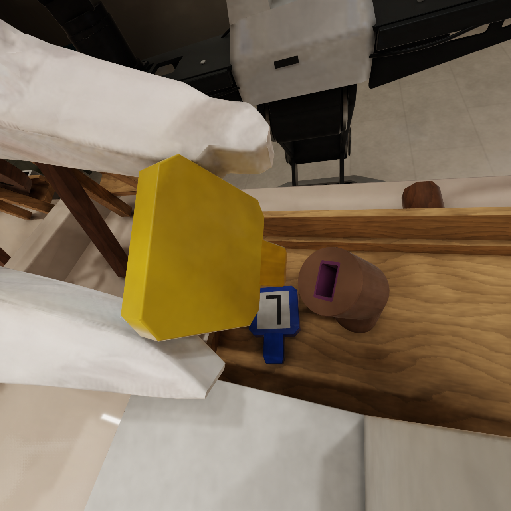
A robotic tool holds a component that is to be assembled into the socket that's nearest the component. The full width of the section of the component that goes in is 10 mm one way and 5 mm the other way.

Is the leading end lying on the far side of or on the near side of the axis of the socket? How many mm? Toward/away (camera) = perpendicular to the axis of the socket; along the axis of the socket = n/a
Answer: 2.1 mm to the near side

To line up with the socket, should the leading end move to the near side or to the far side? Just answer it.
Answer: far side

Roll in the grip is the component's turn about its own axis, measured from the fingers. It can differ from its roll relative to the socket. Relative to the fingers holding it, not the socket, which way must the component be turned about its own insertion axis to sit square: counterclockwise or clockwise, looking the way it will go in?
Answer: Clockwise

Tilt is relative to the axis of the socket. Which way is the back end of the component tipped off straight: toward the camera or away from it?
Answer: The back end is tipped toward the camera.

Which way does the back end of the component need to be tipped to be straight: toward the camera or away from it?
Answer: The back end needs to be tipped away from the camera.

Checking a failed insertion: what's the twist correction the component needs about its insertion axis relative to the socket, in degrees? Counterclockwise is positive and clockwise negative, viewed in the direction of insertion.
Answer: -9°

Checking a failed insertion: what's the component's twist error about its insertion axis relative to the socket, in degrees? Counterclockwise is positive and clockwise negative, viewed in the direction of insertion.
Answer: 9°
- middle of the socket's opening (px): x=326, y=280
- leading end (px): x=281, y=267
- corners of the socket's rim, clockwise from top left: x=321, y=263, x=338, y=265, x=331, y=298, x=315, y=294
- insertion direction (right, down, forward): [0.71, 0.22, 0.67]
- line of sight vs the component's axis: 29 degrees
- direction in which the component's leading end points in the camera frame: [0.57, 0.14, 0.81]
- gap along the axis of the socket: 27.0 mm
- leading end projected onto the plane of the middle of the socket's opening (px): x=331, y=282
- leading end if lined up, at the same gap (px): x=276, y=265
